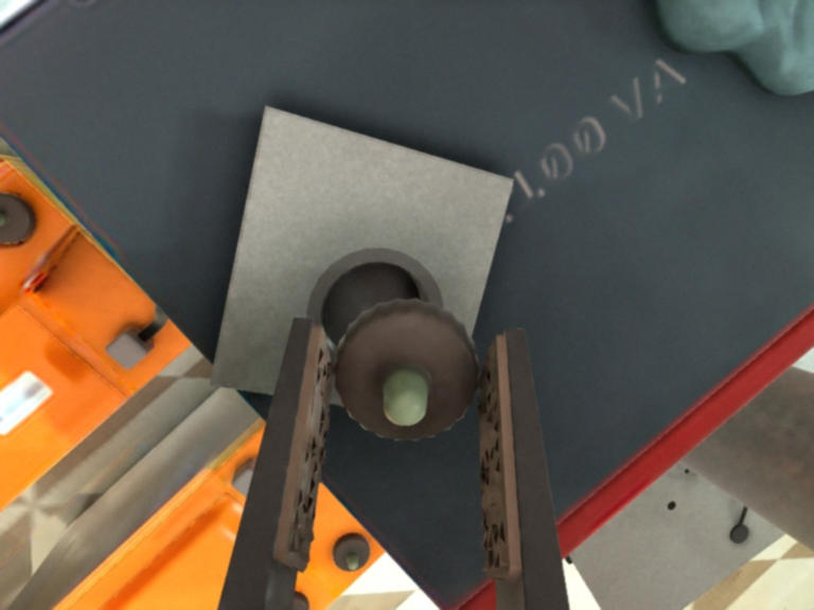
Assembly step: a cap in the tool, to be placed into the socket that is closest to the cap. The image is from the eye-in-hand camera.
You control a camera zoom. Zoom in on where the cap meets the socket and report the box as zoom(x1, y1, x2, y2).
zoom(240, 250, 510, 520)
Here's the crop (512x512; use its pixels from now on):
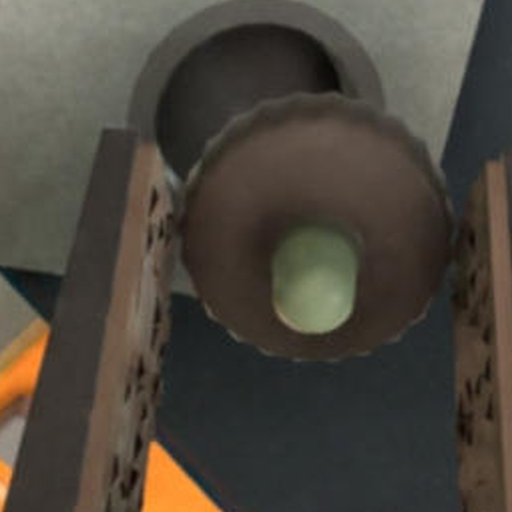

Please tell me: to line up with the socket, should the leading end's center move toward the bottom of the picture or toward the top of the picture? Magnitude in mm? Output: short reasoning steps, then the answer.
Leading end at (316, 214), socket at (260, 127)
Gap along the axis ≈ 38.5 mm
Pushed straight in, it lands at (272, 149)
Its miss has a component of 22.6 px toward the bottom of the picture
Scale that way ≈ 5.59 px/mm
Offset = 22.6 / 5.59 = 4.0 mm
Final answer: Up, 4.0 mm

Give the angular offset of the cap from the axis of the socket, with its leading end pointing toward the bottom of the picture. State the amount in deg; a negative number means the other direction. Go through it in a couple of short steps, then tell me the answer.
Leading end at (316, 214)
20 mm back along its center line: (313, 288)
If it were straight, that would be at (352, 266)
The difference has a component of 21.8 px toward the bottom of the picture
At about 8.28 px/mm, that's 21.8 / 8.28 = 2.6 mm
Its tail end leans asin(2.6 / 20) = 7° that way, so its leading end points toward the top of the picture
Final answer: -7

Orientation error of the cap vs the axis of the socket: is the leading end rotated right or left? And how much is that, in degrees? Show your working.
Leading end at (316, 214)
20 mm back along its center line: (313, 288)
If it were straight, that would be at (352, 266)
The difference has a component of 37.2 px left
At about 8.54 px/mm, that's 37.2 / 8.54 = 4.4 mm
Its tail end leans asin(4.4 / 20) = 13° that way, so its leading end points right
Final answer: Right, 13 deg

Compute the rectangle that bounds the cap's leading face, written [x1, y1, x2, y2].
[184, 88, 449, 329]

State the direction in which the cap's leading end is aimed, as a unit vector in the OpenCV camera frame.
[0.02, -0.31, 0.95]

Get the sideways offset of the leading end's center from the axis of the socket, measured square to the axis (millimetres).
4.5 mm
